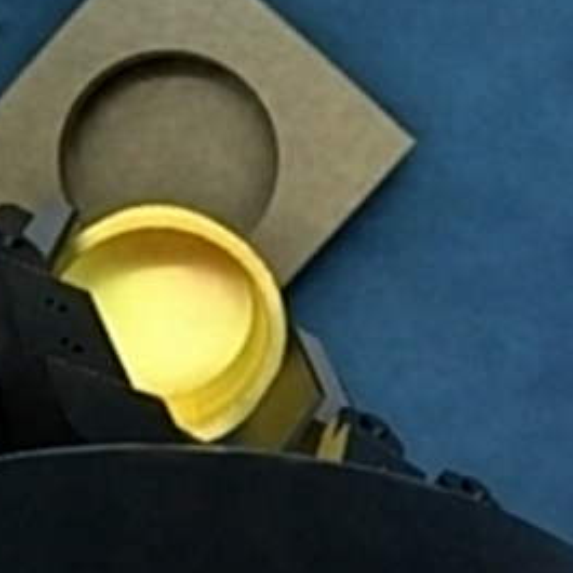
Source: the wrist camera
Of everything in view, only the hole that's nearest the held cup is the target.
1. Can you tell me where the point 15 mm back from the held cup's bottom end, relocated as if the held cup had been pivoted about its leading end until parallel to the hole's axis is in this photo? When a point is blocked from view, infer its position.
(151, 317)
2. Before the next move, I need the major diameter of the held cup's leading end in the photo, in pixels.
205 px
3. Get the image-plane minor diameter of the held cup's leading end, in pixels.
193 px
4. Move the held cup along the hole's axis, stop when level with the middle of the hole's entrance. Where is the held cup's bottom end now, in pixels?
(161, 298)
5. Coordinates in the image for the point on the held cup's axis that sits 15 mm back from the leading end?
(157, 331)
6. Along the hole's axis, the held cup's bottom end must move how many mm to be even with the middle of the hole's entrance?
Unclear when looking along the axis: roughly 0 to 11 mm. A side view would help.
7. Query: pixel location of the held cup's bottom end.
(158, 304)
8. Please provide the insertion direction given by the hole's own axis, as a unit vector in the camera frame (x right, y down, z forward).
[0.02, -0.14, 0.99]
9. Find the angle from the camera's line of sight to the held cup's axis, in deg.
19°
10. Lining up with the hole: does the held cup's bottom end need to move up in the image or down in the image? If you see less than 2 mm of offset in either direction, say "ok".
Up
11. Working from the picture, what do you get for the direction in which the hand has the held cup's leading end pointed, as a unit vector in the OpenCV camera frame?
[-0.04, -0.30, 0.95]
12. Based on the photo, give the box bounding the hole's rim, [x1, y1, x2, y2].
[57, 49, 279, 270]
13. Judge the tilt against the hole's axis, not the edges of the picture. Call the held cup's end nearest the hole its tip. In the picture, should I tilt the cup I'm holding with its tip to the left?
No
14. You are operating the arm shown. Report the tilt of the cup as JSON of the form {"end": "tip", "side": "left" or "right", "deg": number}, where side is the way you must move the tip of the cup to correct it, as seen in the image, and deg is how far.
{"end": "tip", "side": "right", "deg": 4}
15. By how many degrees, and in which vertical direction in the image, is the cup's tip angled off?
10° up
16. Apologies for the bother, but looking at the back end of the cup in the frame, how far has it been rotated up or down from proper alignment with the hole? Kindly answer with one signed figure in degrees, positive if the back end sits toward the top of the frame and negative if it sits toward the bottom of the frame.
-10°
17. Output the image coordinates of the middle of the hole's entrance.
(167, 159)
